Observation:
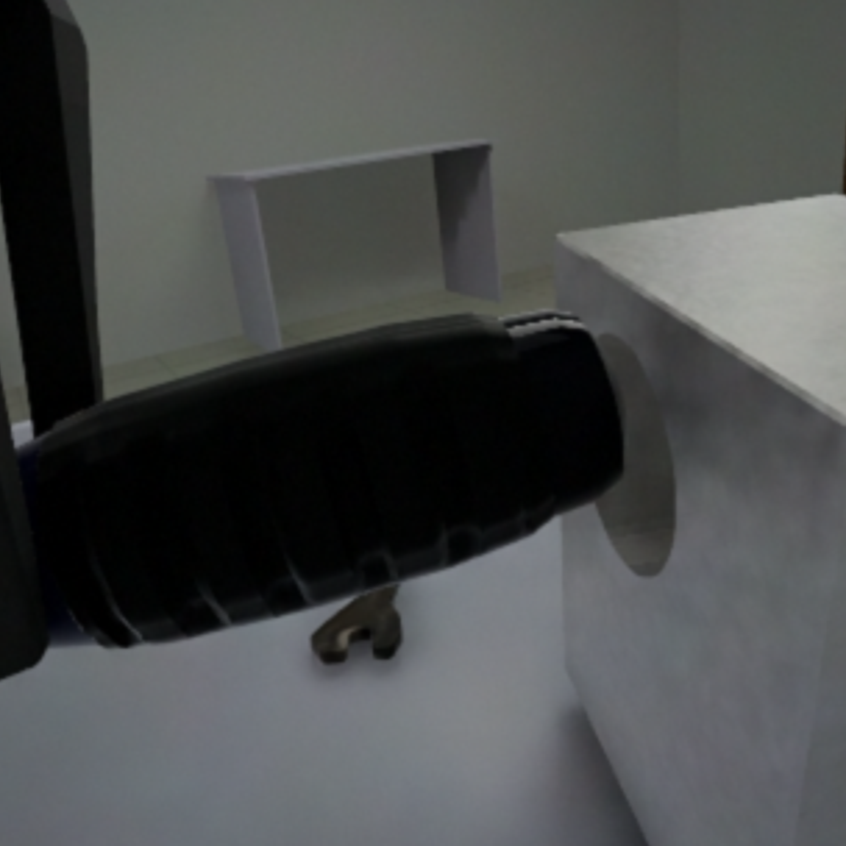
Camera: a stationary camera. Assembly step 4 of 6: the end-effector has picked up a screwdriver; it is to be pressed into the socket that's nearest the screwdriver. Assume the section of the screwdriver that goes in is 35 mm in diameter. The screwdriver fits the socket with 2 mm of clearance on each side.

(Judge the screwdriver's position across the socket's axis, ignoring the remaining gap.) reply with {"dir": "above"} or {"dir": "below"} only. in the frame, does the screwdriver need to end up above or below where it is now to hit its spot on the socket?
{"dir": "below"}
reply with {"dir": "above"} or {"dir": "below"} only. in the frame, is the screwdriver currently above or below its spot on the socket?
{"dir": "above"}
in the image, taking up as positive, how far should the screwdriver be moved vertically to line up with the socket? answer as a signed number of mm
-9 mm
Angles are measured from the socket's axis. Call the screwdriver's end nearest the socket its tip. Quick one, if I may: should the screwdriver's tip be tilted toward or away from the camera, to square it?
Away
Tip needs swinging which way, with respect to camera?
Away from the camera.
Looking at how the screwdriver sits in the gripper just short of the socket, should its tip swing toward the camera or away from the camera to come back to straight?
Its tip should swing 4° away from the camera.
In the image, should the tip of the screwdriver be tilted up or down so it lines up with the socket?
down
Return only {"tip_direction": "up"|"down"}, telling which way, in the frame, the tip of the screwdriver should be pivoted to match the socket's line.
{"tip_direction": "down"}
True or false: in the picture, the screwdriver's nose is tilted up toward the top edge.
True
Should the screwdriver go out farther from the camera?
Yes
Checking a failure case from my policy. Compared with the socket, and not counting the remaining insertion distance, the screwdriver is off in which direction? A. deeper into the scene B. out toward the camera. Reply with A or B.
B
